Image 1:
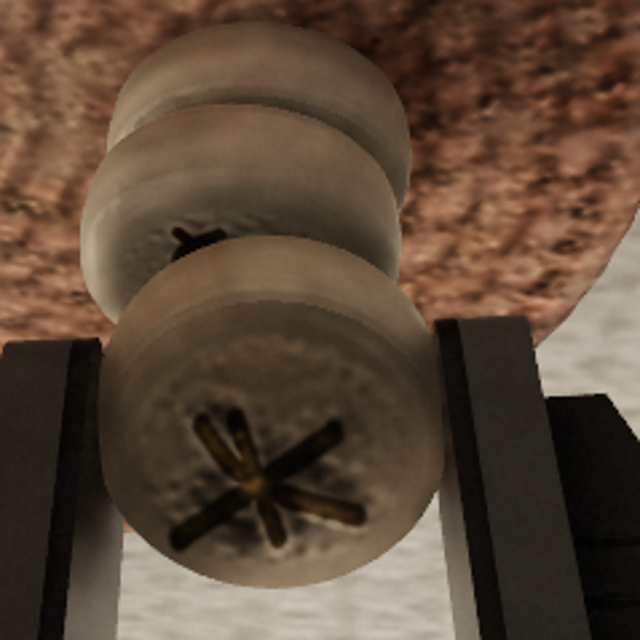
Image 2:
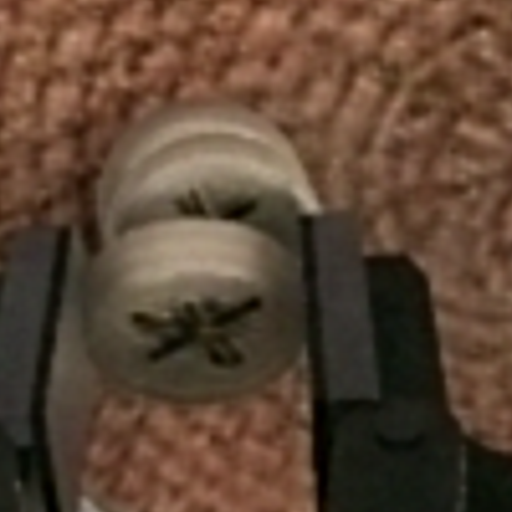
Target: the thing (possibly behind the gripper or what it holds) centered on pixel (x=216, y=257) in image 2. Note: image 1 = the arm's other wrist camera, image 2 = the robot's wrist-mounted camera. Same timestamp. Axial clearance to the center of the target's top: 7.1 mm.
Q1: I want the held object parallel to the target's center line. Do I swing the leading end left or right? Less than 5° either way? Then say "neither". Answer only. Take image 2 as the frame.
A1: neither

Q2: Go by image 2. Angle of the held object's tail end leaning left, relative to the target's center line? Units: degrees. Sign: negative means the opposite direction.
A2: +3

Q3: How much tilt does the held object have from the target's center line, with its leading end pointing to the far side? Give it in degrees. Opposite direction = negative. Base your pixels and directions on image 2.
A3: -21

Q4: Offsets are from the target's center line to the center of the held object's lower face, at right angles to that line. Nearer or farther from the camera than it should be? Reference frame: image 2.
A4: nearer
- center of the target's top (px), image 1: [237, 287]
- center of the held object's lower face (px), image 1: [271, 372]
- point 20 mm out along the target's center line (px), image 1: [222, 535]
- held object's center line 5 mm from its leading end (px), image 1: [271, 416]
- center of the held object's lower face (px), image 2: [194, 284]
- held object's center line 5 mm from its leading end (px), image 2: [194, 318]
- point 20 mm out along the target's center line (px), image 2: [225, 344]
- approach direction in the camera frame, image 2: [-0.10, -0.50, 0.86]
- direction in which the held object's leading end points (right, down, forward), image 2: [-0.05, -0.78, 0.62]
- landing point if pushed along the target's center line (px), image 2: [191, 254]
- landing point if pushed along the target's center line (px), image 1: [274, 291]

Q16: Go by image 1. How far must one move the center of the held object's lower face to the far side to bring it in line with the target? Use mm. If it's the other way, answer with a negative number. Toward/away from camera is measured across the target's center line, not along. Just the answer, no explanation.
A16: 0
